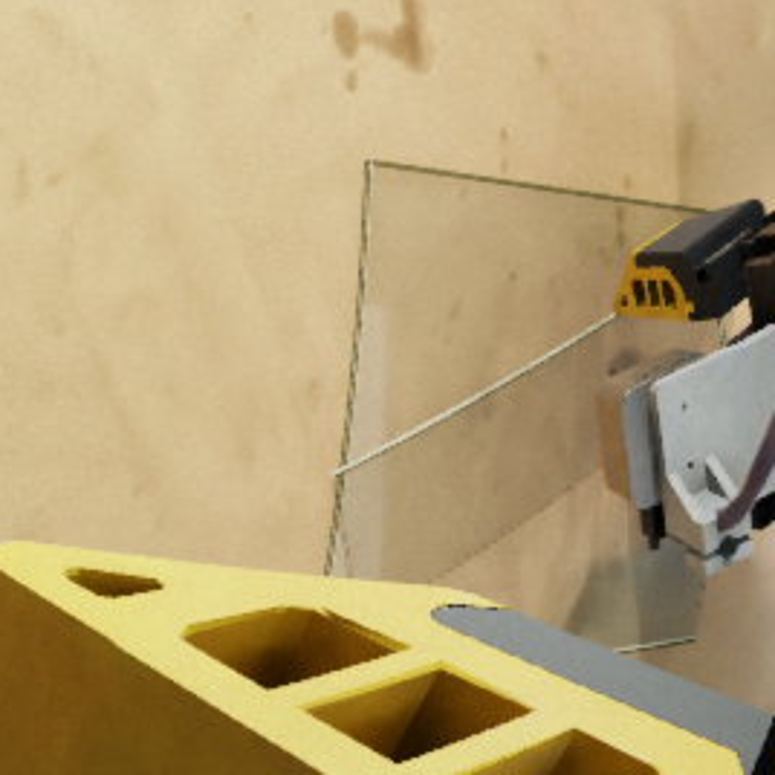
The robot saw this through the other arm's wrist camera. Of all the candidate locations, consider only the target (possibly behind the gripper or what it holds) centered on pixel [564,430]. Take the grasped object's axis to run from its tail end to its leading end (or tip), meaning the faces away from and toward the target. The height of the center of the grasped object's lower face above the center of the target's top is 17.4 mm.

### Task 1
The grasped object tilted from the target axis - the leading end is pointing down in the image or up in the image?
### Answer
down
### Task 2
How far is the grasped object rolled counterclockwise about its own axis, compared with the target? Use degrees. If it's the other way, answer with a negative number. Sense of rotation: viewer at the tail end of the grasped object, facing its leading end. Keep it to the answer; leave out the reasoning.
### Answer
20
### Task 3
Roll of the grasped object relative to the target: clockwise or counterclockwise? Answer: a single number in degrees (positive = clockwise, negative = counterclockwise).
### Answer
-20
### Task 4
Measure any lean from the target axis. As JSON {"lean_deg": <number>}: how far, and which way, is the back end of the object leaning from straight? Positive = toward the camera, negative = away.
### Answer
{"lean_deg": -2}
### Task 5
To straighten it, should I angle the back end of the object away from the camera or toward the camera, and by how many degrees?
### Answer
Toward the camera, 2 degrees
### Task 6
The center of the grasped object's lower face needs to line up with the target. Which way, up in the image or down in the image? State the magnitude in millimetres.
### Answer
down, 3.1 mm
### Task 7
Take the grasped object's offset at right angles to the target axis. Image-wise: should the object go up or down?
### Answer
Down
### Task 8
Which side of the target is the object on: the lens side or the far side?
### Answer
the lens side
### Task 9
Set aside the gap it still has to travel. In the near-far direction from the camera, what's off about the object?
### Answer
It's too near the camera.
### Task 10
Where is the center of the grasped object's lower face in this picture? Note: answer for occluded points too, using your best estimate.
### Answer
(562, 422)
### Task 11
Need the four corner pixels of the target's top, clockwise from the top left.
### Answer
(365, 157), (736, 213), (694, 642), (303, 693)
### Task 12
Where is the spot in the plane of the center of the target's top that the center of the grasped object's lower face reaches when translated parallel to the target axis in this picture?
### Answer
(531, 420)
